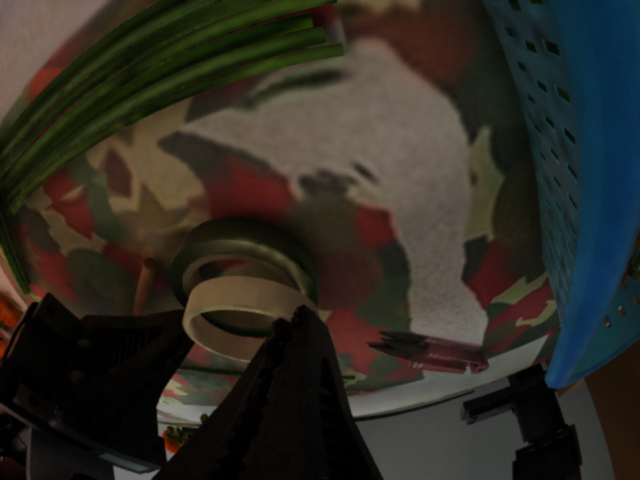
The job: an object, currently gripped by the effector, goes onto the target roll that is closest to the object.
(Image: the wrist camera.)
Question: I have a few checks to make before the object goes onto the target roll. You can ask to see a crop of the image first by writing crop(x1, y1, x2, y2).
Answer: crop(80, 120, 420, 460)
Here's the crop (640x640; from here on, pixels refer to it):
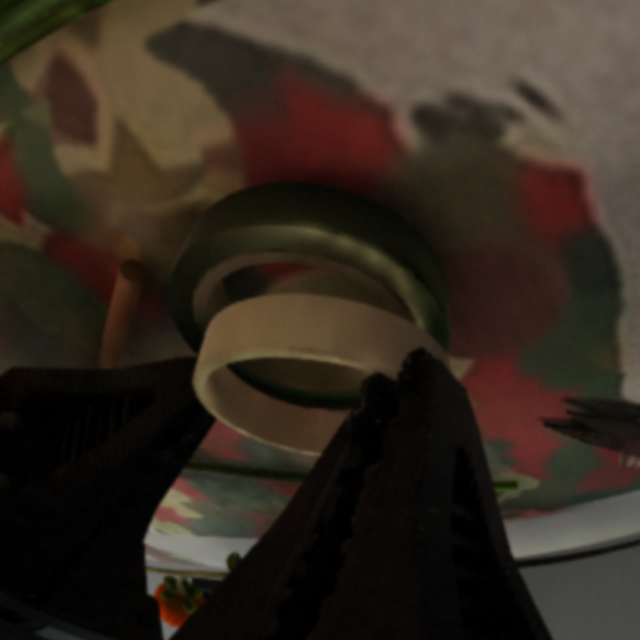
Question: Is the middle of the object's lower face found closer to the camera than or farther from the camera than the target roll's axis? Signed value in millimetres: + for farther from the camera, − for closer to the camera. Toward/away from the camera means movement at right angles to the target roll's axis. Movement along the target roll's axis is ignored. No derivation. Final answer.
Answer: -3.6
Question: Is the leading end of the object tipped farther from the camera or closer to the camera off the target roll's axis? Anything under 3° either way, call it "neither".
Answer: Closer
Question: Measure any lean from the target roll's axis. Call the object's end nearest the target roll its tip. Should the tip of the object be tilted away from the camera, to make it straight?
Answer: Yes
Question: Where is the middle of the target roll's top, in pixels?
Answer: [303, 337]
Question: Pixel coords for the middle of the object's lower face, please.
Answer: [326, 367]
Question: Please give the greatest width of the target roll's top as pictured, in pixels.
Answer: 291 px
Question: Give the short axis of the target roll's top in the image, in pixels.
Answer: 178 px
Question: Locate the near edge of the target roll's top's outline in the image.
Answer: [323, 229]
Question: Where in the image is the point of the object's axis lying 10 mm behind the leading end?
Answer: [320, 413]
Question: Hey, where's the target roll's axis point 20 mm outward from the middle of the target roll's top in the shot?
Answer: [287, 418]
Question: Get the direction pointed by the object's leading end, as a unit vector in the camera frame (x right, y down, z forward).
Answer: [0.00, -0.72, 0.70]
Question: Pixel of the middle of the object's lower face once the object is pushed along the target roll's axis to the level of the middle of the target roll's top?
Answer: [332, 333]
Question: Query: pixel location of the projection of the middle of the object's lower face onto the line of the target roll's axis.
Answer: [296, 371]
